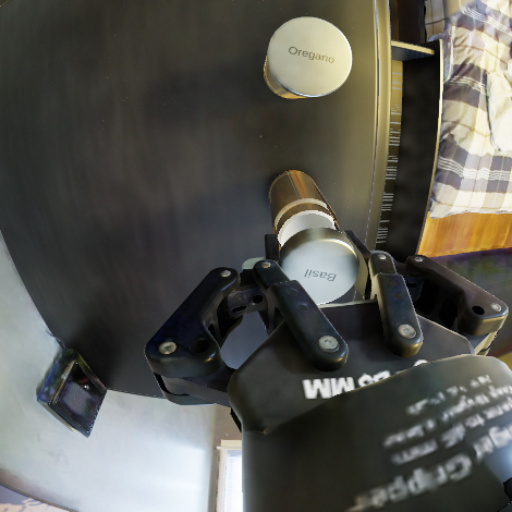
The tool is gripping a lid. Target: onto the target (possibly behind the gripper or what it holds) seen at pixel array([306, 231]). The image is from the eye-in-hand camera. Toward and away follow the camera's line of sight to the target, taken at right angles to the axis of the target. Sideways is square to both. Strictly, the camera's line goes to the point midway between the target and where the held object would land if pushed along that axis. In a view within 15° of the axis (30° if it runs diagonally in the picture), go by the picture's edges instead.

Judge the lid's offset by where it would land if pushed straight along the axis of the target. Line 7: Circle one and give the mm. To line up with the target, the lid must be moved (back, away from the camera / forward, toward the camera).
Forward, toward the camera, 4.0 mm
